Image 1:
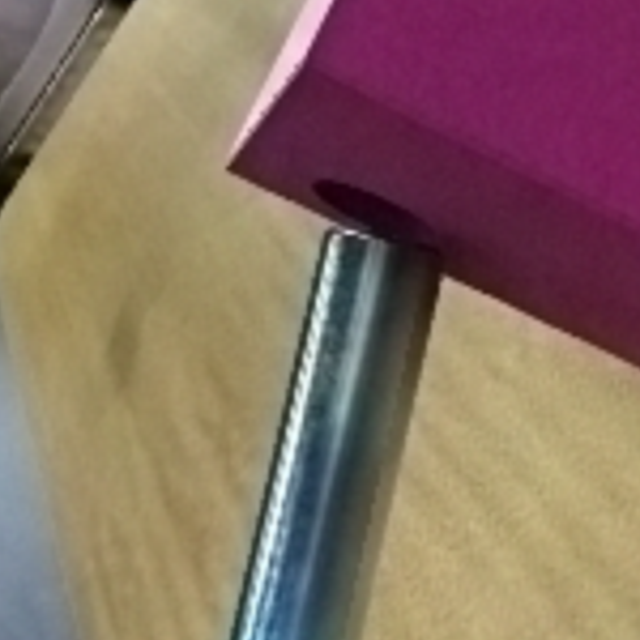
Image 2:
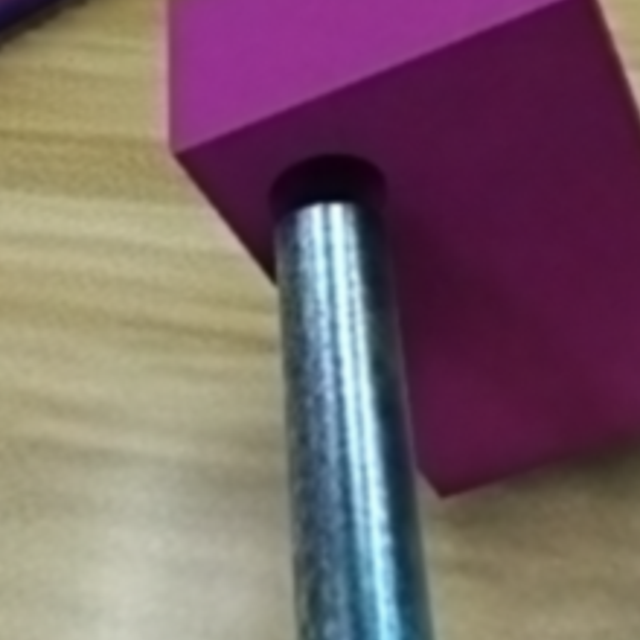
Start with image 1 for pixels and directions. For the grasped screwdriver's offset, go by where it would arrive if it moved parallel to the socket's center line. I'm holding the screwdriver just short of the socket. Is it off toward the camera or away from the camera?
It's off away from the camera.
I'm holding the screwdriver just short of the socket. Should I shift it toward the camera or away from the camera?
I should shift it toward the camera.
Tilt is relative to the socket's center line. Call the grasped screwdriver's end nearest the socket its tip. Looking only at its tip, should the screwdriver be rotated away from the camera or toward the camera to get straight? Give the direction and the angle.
Away from the camera, 10°
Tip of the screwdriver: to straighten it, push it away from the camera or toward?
Away
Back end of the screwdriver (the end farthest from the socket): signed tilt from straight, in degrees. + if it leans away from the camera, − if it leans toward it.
10°
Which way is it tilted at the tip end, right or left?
left
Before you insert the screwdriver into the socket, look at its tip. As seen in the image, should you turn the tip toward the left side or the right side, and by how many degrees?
The right side, 12 degrees
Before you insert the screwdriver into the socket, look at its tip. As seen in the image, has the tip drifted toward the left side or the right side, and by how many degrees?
The left side, 12 degrees
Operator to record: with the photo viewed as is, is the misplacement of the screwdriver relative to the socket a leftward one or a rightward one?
Rightward
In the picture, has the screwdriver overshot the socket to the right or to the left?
It has overshot to the right.
